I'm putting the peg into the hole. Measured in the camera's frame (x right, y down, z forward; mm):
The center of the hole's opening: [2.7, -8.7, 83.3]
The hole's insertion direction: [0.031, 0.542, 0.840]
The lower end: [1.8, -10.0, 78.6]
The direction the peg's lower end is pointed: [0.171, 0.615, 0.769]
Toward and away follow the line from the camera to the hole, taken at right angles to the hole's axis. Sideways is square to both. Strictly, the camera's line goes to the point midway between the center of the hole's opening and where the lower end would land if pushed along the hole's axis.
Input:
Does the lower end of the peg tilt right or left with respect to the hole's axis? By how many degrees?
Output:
8.1° right

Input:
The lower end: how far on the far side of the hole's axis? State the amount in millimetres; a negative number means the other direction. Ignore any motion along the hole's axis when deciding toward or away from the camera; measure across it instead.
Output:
-1

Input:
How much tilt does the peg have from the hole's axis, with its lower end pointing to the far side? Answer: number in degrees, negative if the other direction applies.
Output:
-5.7

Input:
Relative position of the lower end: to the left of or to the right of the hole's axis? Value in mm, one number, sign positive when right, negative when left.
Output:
-1
